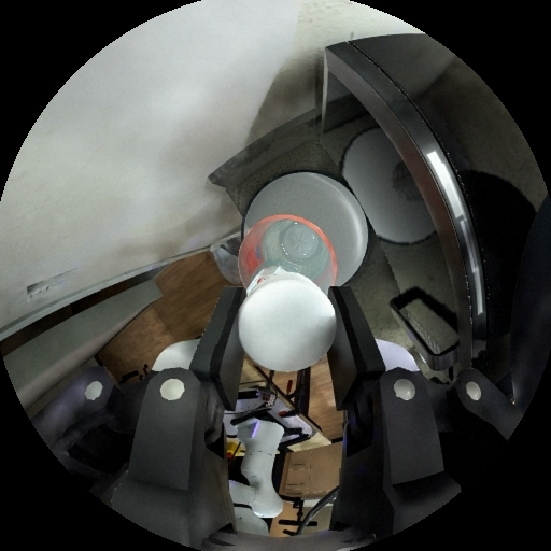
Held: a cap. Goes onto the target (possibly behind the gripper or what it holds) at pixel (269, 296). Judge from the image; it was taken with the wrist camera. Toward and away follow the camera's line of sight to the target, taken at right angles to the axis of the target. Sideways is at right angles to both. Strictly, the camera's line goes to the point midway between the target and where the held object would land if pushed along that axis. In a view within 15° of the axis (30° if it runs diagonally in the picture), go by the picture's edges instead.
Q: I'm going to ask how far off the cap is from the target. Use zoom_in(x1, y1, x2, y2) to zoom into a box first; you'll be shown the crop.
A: zoom_in(200, 200, 370, 370)
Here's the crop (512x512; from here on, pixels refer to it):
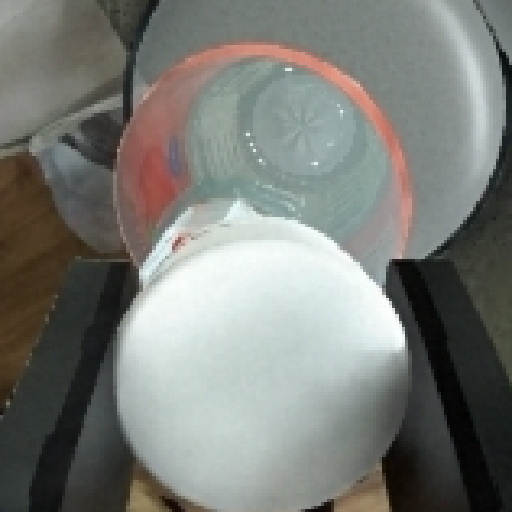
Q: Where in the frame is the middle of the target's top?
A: (208, 290)
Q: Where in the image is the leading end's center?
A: (257, 335)
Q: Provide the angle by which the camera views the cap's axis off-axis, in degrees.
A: 16
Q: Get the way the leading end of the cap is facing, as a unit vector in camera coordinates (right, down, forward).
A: [0.04, -0.09, 0.99]
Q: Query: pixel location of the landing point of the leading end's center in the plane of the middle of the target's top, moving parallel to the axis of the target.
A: (276, 269)
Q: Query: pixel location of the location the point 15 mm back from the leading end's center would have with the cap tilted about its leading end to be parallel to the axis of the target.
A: (239, 396)
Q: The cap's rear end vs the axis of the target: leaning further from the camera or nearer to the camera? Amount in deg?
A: 12° nearer
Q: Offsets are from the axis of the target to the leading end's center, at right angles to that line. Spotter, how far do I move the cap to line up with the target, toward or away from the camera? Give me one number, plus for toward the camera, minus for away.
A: -8.7 mm
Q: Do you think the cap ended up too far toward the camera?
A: Yes
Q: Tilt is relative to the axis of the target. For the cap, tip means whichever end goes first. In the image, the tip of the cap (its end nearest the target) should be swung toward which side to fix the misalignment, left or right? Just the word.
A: right
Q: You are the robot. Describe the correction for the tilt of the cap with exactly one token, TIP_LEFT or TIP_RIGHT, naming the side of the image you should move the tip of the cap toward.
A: TIP_RIGHT
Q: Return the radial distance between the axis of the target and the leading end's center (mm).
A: 12.8
